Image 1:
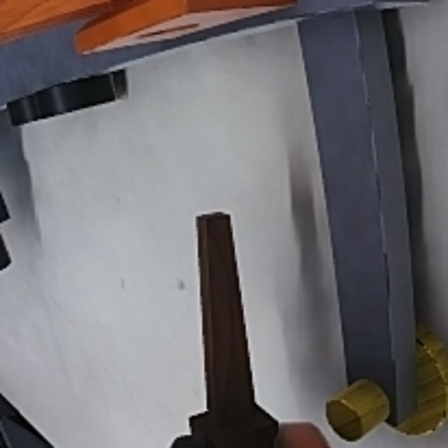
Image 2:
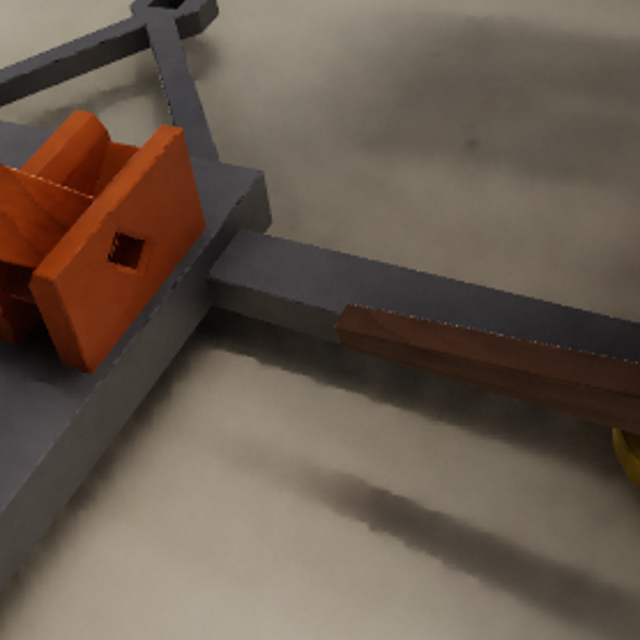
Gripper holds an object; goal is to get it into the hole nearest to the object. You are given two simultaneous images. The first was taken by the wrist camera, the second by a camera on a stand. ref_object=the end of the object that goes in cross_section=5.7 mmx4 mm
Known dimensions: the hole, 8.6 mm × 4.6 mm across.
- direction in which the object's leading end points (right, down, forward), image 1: [-0.09, -0.91, -0.41]
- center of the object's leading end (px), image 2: (344, 325)
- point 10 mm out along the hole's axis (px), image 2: (190, 268)
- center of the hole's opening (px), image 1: (166, 30)
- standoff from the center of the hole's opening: 32 mm
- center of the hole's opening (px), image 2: (129, 251)
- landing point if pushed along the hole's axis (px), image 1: (170, 30)
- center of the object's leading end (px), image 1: (212, 214)
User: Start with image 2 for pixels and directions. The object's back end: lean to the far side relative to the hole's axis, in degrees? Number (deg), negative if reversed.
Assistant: -7
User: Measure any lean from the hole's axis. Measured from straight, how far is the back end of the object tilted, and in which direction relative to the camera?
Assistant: 7°, toward the camera
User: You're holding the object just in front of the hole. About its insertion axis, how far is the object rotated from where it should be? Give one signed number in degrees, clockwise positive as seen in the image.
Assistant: +26°
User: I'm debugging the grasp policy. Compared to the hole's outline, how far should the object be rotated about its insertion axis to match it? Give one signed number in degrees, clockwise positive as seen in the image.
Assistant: -26°
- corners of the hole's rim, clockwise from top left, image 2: (118, 230), (149, 239), (139, 271), (108, 263)
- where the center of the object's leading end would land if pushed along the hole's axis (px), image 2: (128, 262)
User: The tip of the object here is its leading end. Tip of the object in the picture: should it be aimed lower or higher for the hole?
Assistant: higher
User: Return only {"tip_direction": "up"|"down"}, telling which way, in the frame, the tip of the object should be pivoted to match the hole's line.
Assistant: {"tip_direction": "up"}
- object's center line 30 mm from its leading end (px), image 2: (626, 396)
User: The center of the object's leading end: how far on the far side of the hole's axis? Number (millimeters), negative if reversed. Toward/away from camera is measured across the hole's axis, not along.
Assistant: 1
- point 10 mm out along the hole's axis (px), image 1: (180, 89)
